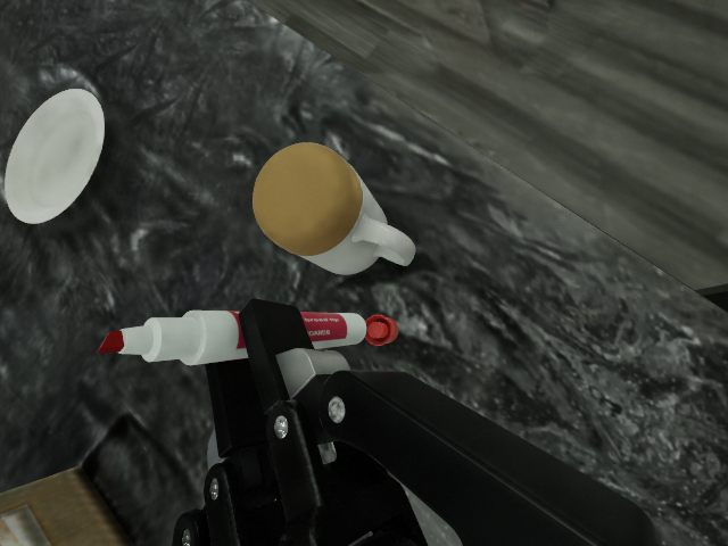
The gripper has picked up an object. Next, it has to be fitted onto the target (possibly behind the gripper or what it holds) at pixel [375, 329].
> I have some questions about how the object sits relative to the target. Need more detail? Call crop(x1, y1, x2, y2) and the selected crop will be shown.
crop(300, 270, 420, 390)
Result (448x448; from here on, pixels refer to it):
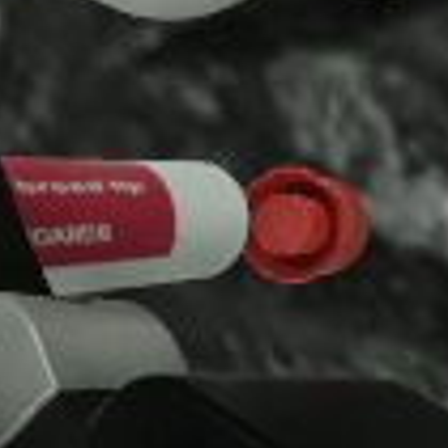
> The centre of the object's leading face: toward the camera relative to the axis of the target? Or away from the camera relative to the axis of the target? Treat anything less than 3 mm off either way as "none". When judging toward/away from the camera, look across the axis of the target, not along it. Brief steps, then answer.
Leading end at x=202, y=219, target at x=281, y=224
Gap along the axis ≈ 13.7 mm
Pushed straight on, it lands at x=230, y=220
Its miss has a component of 50.8 px away from the camera
Scale that way ≈ 6.03 px/mm
Offset = 50.8 / 6.03 = 8.4 mm
=> away
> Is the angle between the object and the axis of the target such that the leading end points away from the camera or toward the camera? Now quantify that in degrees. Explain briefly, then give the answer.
Leading end at x=202, y=219
30 mm back along its center line: x=72, y=226
If it were straight, that would be at x=122, y=217
The difference has a component of 53.4 px away from the camera
At about 7.26 px/mm, that's 53.4 / 7.26 = 7.4 mm
Its rear end leans asin(7.4 / 30) = 14° that way, so its leading end points toward the camera
=> toward, 14°
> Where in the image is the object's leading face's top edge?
x=202, y=162
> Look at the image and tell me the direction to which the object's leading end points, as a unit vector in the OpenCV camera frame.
[0.53, 0.12, 0.84]
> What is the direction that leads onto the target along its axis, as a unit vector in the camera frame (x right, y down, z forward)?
[0.30, 0.18, 0.94]
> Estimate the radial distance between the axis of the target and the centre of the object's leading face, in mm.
8.4 mm
